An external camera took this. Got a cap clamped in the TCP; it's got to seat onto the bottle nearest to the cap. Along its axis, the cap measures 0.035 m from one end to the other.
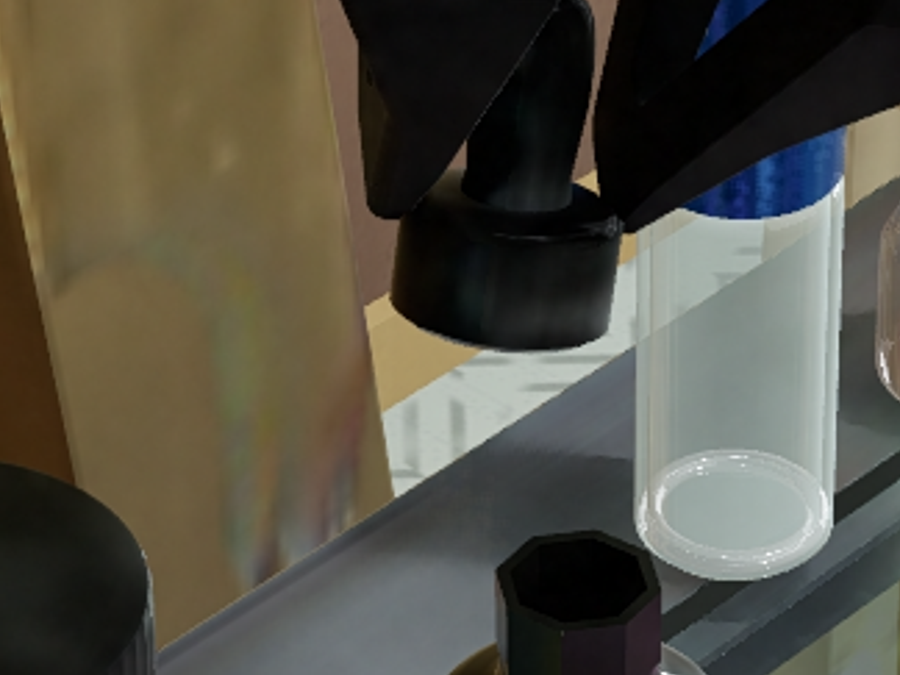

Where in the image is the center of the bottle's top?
(578, 579)
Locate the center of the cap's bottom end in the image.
(498, 319)
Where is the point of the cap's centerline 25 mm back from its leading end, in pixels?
(531, 79)
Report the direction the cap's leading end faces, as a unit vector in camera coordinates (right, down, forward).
[-0.13, 0.94, 0.32]
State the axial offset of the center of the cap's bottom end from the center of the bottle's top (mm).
31.3 mm
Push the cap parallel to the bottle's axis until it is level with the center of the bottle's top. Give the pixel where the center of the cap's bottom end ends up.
(500, 570)
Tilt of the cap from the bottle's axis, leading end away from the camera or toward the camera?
Toward
